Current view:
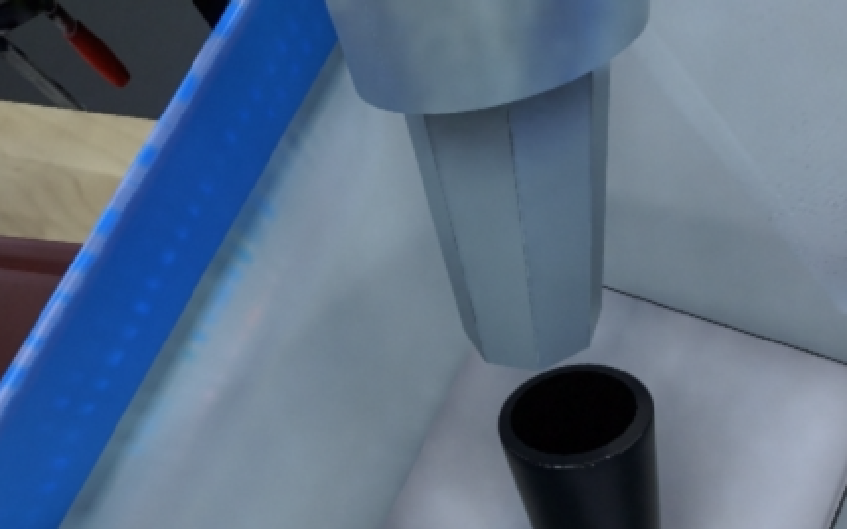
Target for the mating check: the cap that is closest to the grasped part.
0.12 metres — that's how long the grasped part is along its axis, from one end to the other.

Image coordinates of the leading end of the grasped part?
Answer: x=531, y=319
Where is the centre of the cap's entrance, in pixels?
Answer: x=571, y=409
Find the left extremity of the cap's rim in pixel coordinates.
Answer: x=510, y=422
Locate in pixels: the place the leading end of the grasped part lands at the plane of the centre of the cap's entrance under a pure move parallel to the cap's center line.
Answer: x=557, y=425
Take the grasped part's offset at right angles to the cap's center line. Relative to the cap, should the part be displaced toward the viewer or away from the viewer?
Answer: Away from the viewer
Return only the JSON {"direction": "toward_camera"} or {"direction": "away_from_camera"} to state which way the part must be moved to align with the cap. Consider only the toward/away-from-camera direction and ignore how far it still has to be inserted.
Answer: {"direction": "away_from_camera"}
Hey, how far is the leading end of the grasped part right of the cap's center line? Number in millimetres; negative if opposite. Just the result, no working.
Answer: -2.4
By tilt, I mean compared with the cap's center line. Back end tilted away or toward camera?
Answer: toward
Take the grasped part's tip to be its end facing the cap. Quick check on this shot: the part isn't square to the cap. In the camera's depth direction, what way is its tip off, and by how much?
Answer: Away from the camera, 14.8°
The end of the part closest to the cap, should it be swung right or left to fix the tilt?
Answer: It should be swung right.
